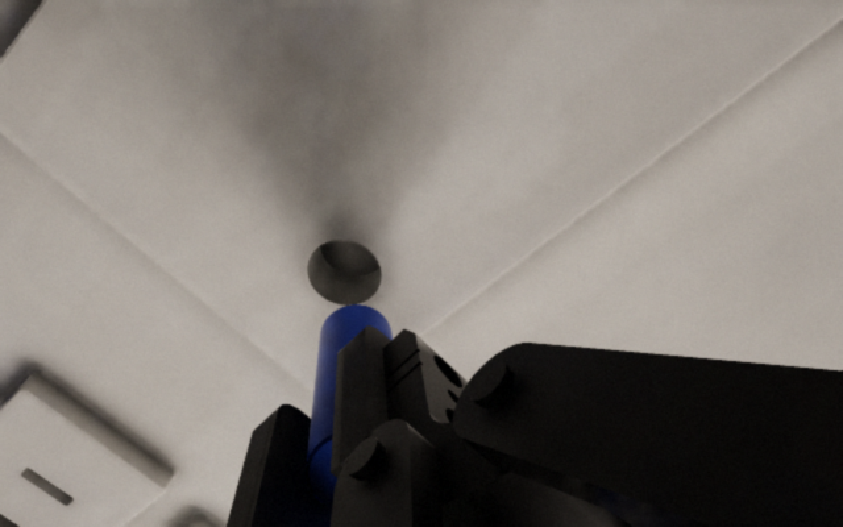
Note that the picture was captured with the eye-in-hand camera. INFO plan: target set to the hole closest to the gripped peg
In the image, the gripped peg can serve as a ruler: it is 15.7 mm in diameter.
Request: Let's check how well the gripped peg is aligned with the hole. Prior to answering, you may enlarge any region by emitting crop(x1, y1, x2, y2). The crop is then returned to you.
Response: crop(280, 220, 470, 410)
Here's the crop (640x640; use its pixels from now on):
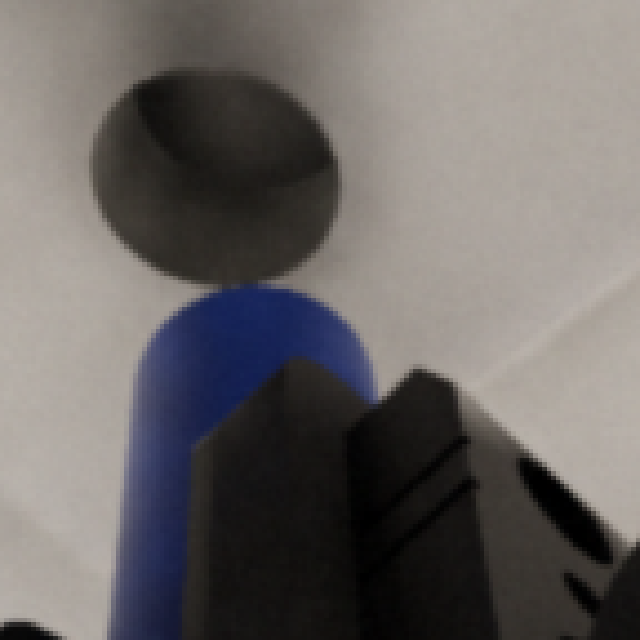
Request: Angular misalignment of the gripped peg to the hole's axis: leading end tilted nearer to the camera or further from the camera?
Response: Further
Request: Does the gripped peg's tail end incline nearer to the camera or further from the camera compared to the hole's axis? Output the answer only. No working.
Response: Nearer
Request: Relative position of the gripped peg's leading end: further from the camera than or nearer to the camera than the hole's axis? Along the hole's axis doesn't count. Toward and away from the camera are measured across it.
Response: Further
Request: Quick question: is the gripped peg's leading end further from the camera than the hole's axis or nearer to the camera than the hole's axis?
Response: Further
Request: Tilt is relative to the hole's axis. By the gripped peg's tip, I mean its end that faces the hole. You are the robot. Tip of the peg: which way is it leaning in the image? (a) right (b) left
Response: b
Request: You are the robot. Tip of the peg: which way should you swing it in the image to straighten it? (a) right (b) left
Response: a
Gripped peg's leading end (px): (255, 394)
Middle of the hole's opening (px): (214, 180)
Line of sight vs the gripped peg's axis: 25.6°
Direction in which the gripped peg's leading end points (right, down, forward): [-0.09, -0.34, 0.94]
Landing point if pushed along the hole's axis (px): (281, 300)
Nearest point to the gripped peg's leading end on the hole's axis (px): (182, 268)
